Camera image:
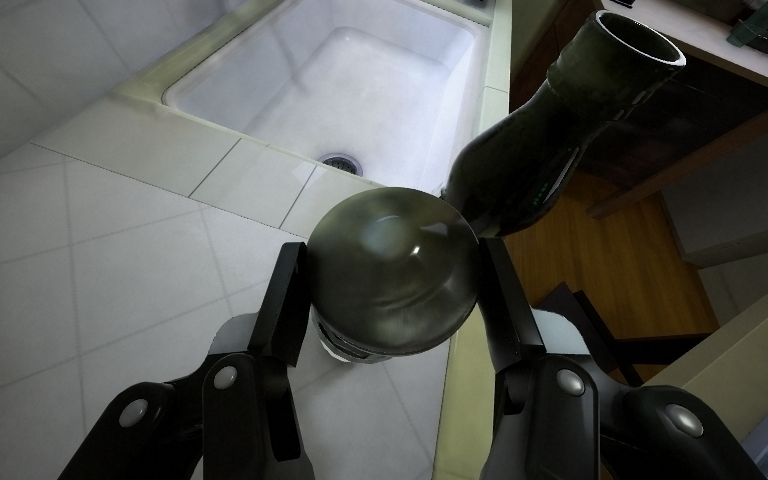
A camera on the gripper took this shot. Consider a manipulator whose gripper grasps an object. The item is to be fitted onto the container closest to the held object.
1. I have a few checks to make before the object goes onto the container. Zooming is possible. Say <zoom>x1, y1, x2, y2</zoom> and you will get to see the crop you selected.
<zoom>270, 140, 580, 450</zoom>
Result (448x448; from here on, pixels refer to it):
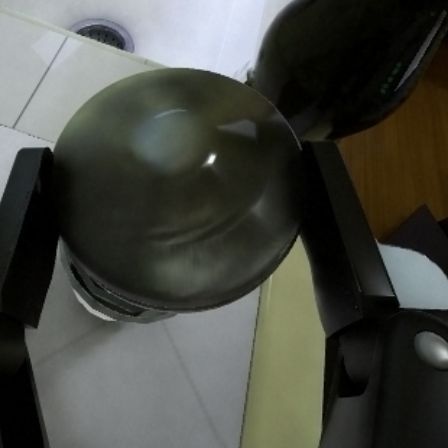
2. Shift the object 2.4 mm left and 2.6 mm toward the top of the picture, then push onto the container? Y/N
No. That move goes the wrong way. Tilt the object's top 14° right and 6° toward the bottom of the picture, pivoting on its leading end. Shift the object 2.4 mm left and 2.6 mm toward the bottom of the picture. Then guide it straight on.
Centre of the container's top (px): [149, 221]
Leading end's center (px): [176, 182]
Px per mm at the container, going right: 2.7
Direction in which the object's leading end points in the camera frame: [0.05, 0.54, 0.84]
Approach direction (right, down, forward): [-0.19, 0.44, 0.88]
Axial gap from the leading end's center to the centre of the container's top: 35.0 mm
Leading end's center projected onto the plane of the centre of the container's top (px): [155, 214]
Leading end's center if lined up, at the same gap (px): [168, 190]
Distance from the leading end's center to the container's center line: 3.5 mm
